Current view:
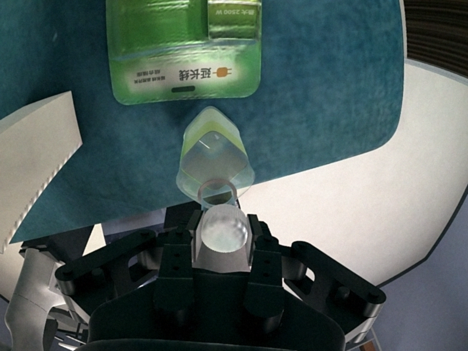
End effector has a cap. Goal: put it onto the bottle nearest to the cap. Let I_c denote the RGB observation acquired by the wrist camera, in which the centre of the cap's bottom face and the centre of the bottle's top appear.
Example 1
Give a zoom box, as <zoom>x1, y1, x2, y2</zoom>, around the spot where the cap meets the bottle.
<zoom>190, 160, 290, 260</zoom>
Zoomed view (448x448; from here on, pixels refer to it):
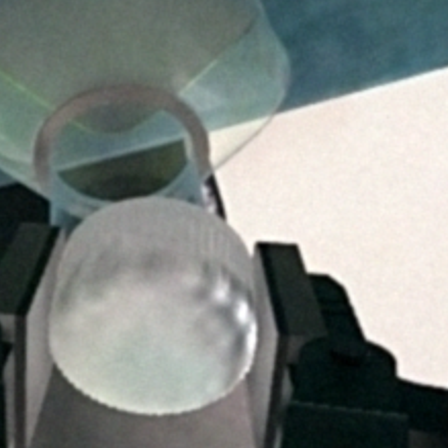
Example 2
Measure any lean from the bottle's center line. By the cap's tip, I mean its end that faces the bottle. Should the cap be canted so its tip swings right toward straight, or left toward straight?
Left
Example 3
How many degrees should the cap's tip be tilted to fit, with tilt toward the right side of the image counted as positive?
-8°
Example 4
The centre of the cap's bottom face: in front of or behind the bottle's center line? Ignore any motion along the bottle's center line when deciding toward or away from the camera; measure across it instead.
behind
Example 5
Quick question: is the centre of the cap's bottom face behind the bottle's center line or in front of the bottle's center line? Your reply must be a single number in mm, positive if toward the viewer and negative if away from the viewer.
-6.0
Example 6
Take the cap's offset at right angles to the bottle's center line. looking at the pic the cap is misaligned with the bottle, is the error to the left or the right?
to the right
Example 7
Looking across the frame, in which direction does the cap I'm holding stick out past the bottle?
To the right.
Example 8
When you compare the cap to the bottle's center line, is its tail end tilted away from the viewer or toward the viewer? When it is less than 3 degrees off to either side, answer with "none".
toward
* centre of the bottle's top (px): (122, 160)
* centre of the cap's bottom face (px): (156, 275)
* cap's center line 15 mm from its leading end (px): (151, 336)
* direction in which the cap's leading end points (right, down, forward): [0.02, -0.45, 0.89]
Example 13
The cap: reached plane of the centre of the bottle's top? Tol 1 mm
no
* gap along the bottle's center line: 23.5 mm
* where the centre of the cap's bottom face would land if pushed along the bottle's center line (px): (144, 182)
